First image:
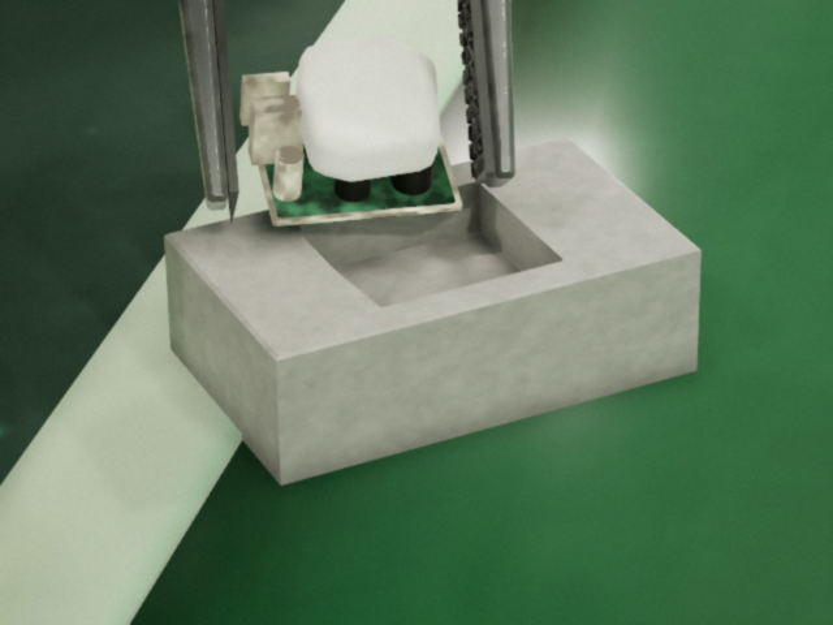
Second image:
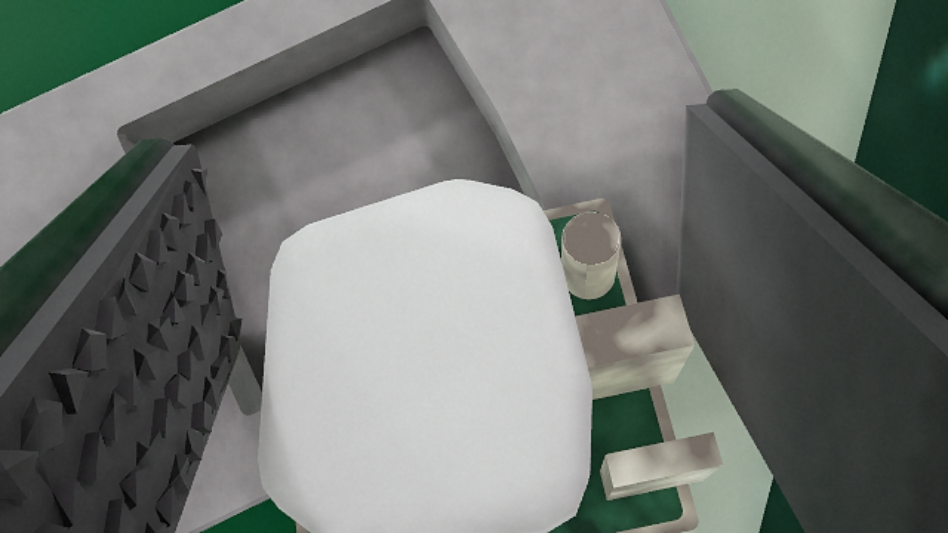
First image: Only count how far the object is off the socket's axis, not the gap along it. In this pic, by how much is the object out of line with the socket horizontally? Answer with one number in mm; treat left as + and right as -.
+16.6 mm

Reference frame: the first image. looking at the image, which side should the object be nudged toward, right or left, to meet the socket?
right

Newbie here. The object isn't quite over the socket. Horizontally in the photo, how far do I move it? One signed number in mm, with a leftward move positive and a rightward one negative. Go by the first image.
-16.6 mm

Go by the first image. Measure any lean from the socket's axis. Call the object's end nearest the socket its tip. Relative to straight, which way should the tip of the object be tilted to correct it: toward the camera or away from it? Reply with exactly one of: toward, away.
toward

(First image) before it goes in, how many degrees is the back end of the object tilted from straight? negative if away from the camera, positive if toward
+16°

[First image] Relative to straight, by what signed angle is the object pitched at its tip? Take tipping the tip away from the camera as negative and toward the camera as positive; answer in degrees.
-16°

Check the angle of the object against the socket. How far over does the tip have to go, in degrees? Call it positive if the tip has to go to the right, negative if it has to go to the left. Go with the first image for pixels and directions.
+5°

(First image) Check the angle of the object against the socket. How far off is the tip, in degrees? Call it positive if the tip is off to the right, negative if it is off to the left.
-5°

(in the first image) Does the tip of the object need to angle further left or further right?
Further right

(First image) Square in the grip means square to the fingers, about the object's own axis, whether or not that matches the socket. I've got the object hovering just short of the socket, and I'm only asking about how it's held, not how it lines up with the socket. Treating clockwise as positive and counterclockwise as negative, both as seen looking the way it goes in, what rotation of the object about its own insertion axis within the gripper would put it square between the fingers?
6°

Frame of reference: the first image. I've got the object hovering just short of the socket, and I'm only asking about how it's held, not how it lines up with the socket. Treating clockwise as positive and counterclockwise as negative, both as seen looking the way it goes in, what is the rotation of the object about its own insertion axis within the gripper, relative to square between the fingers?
-6°

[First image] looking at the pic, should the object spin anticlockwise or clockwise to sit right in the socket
anticlockwise

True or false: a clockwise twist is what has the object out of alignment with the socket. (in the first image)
True

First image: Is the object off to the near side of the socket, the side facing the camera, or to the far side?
far

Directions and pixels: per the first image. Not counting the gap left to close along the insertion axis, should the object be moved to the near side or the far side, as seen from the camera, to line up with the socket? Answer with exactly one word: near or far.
near
